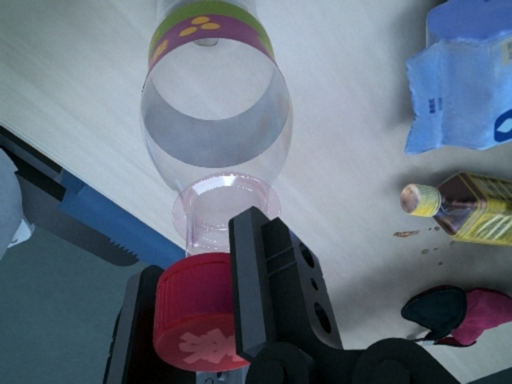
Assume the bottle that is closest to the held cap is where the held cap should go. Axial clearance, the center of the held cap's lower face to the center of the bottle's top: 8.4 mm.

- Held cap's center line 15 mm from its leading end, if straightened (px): [217, 341]
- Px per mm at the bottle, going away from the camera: 2.3
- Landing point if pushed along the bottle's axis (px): [213, 262]
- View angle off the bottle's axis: 50.6°
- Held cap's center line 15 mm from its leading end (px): [215, 341]
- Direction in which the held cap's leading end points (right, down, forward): [-0.10, -0.67, 0.74]
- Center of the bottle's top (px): [231, 254]
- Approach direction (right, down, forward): [-0.12, -0.66, 0.74]
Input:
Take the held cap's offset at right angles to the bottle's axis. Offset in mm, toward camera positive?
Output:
-2.4 mm
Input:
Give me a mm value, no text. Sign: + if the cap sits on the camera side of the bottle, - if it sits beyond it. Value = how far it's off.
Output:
-2.4
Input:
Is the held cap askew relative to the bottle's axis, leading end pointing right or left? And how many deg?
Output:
Right, 1.5°
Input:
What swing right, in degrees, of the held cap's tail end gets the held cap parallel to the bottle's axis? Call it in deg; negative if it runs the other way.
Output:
1.5
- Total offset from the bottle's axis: 5.6 mm
